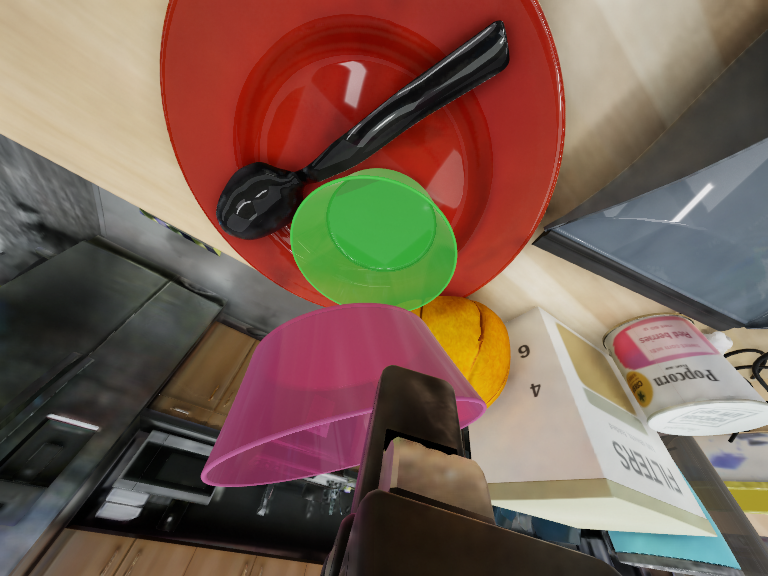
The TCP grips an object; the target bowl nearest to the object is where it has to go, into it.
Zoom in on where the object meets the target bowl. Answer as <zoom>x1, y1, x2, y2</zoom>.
<zoom>180, 90, 590, 500</zoom>
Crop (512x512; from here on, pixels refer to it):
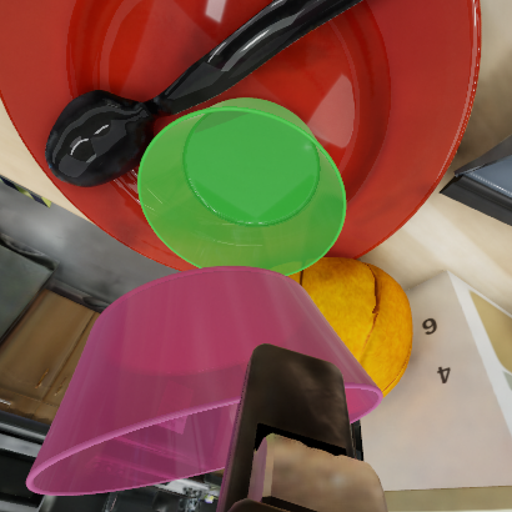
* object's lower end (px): (208, 327)
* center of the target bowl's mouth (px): (239, 213)
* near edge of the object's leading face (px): (225, 262)
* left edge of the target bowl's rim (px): (139, 186)
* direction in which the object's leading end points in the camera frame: [-0.22, -0.75, 0.63]
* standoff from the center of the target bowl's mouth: 67 mm
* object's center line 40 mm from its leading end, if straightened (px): (183, 422)
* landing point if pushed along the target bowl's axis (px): (233, 231)

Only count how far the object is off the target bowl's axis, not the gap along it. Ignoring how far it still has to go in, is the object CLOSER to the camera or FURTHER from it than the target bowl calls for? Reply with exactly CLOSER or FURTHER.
FURTHER

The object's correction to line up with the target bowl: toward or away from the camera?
Toward

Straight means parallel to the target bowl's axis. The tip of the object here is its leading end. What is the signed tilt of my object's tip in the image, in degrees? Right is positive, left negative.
-21°

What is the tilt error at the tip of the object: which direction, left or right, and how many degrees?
Left, 21°
